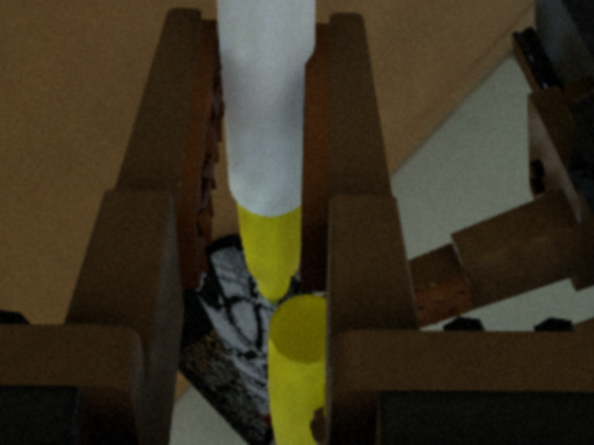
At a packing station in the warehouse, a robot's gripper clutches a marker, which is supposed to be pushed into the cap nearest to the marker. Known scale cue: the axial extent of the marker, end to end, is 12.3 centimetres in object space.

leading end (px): [273, 302]
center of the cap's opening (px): [307, 328]
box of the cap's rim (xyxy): [274, 298, 341, 359]
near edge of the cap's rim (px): [307, 359]
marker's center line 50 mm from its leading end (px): [269, 126]
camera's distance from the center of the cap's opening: 20.6 cm
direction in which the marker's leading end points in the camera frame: [-0.05, 0.61, 0.79]
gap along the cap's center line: 4 mm
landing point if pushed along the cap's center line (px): [274, 313]
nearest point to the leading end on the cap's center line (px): [308, 317]

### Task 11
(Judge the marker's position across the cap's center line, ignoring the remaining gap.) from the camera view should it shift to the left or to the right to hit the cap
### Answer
to the right

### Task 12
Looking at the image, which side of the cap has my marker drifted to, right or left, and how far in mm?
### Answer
Left, 6 mm

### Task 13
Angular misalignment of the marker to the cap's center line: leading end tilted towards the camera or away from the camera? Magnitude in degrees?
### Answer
0 deg

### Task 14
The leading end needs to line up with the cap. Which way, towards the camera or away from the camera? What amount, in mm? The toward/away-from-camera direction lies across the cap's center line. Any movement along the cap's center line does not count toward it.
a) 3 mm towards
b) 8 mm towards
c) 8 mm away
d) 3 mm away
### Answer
a

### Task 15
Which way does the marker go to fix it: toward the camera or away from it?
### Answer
Toward the camera, 3 mm.
